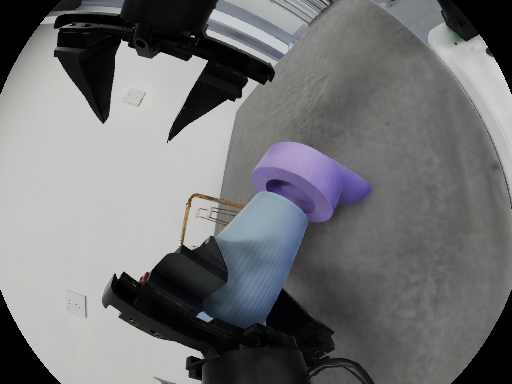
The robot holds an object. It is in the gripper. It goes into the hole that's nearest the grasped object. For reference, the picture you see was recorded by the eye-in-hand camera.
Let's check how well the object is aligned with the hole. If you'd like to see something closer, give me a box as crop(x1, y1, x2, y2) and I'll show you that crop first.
crop(190, 100, 440, 350)
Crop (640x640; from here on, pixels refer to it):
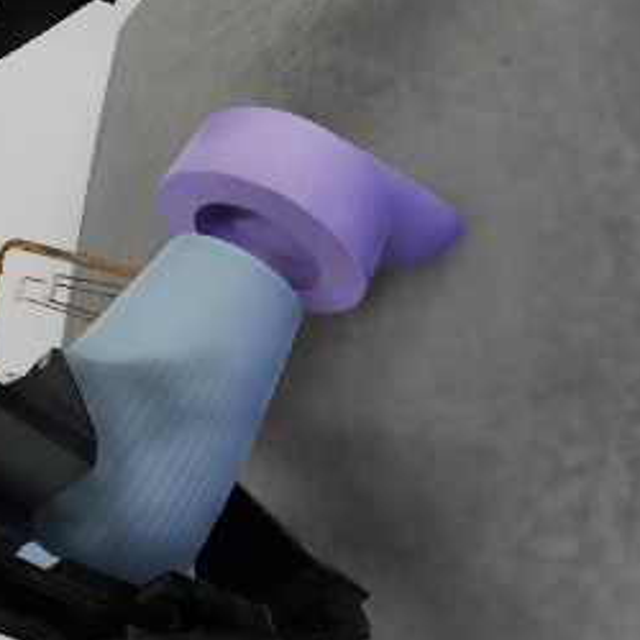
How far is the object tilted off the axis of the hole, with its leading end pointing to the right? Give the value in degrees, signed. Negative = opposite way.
+1
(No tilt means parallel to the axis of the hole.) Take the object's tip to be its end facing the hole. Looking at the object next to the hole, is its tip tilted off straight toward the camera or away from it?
Its tip is tilted off away from the camera.
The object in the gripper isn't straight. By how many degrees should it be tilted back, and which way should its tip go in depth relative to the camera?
2°, tip toward the camera
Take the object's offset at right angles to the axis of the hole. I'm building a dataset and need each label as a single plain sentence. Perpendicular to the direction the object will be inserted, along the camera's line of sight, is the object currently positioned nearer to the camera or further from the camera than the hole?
It is positioned nearer to the camera.
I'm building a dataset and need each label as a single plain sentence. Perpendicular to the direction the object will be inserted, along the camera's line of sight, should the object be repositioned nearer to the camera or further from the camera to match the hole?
It should be repositioned further from the camera.
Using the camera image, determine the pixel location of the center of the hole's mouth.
[255, 250]
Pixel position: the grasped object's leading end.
[234, 282]
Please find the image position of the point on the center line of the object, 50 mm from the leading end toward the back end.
[164, 394]
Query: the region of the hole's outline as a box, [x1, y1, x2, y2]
[193, 203, 321, 291]
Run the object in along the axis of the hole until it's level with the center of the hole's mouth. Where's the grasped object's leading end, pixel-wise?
[264, 230]
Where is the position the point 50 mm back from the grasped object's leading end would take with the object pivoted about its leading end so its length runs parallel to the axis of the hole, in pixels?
[166, 396]
